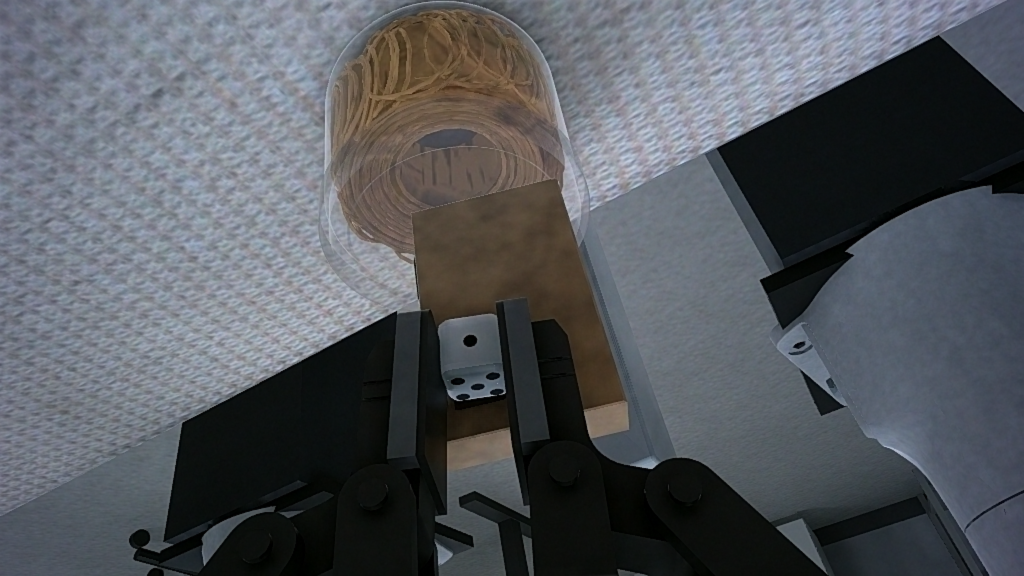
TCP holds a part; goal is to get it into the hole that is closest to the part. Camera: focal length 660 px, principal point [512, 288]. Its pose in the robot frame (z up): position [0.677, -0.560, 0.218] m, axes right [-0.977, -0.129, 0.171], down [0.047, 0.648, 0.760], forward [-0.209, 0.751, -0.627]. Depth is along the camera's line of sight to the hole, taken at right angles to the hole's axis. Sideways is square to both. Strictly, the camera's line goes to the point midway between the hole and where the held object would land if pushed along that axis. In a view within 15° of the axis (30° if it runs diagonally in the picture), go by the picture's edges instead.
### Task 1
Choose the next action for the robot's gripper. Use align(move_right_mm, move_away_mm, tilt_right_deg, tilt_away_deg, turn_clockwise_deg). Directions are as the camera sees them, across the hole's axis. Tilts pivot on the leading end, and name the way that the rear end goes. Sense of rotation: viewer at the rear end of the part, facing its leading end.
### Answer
align(-1.1, 3.4, -3, 4, -3)
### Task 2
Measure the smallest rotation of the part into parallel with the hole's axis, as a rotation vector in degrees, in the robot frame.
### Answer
[4, 1, 4]
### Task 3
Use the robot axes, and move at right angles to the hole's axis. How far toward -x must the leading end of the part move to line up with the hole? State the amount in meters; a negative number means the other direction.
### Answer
-0.002
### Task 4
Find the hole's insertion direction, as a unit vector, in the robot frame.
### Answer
[-0.30, 0.95, 0.00]
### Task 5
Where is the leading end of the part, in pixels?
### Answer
[479, 372]
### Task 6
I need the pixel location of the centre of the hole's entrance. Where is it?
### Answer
[476, 377]
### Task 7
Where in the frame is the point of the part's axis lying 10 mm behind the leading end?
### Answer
[473, 352]
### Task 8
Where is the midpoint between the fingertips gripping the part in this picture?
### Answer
[470, 356]
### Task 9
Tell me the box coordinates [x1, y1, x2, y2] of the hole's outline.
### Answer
[442, 344, 512, 412]
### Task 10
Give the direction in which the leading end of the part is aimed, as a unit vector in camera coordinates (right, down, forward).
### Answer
[0.09, 0.57, 0.82]
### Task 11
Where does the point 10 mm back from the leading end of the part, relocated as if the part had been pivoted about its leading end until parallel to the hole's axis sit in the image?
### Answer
[470, 350]
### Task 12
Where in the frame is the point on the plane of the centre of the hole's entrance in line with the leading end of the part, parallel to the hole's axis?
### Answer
[484, 386]
